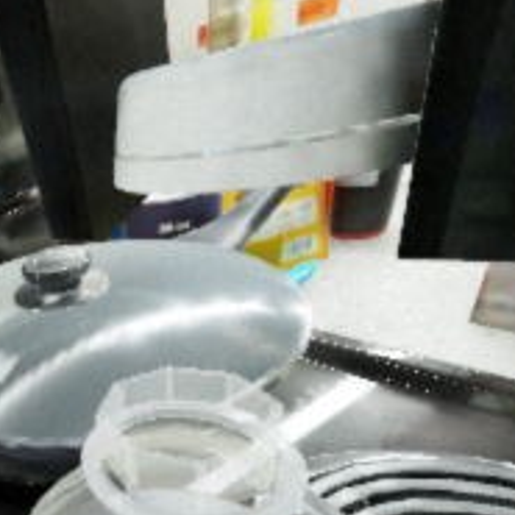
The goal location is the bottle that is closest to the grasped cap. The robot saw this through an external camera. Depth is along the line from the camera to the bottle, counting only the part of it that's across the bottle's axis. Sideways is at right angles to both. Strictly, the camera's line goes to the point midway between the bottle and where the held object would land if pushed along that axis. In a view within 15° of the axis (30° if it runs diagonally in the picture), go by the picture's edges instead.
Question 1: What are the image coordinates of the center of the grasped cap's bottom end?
(261, 165)
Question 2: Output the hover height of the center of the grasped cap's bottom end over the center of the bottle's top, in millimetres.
31.5
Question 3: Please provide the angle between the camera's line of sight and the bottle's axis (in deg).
51
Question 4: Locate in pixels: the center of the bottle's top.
(183, 410)
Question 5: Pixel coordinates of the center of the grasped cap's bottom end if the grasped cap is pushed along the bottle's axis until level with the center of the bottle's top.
(243, 396)
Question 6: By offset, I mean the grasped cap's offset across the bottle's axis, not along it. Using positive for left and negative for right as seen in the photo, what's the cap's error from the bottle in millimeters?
-6.9 mm
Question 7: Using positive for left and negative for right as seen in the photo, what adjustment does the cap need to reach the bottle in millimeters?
+6.9 mm
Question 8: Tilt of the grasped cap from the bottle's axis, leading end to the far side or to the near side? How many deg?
8° to the near side
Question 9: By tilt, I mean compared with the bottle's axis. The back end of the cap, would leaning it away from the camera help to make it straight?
No
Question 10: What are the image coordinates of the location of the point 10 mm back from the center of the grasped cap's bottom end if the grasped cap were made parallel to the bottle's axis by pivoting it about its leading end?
(269, 59)
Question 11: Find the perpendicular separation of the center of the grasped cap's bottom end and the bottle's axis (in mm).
7.9
